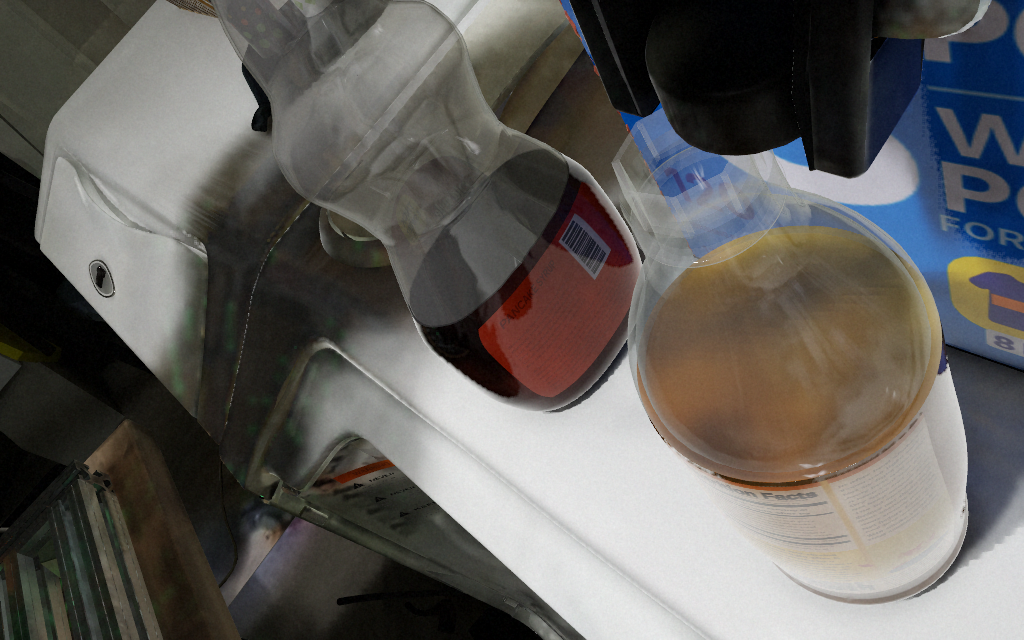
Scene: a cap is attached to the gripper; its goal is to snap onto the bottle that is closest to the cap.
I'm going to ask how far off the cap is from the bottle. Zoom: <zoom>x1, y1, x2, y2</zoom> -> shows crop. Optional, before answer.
<zoom>500, 0, 1020, 520</zoom>
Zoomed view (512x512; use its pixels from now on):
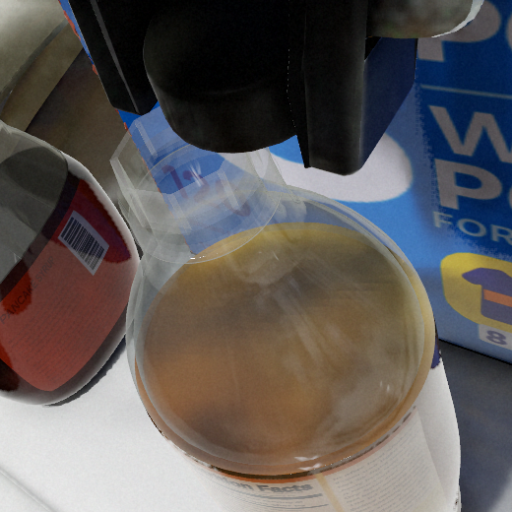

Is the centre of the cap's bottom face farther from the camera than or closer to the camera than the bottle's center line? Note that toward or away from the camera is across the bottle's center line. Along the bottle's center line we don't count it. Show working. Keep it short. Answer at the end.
Leading end at (251, 76), bottle at (175, 144)
Gap along the axis ≈ 3.9 mm
Pushed straight on, it lands at (257, 93)
Its miss has a component of 11.1 px farther from the camera
Scale that way ≈ 3.97 px/mm
Offset = 11.1 / 3.97 = 2.8 mm
=> farther

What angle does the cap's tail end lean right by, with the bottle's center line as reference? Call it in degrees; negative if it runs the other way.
1

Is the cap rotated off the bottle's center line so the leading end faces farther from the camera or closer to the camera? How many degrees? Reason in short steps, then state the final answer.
If it were straight, the cap would be seen about 50° from end-on
It's seen about 43° from end-on
Its tail end leans 50 - 43 = 7° closer to the camera, so its leading end points farther from the camera
=> 7° farther

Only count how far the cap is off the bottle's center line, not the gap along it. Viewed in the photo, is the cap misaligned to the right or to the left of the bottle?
Right

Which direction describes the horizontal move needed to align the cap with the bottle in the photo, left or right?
Left
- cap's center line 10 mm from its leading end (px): (238, 33)
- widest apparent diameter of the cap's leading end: 199 px
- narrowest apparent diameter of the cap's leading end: 137 px
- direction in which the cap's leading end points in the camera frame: [0.46, 0.40, 0.79]
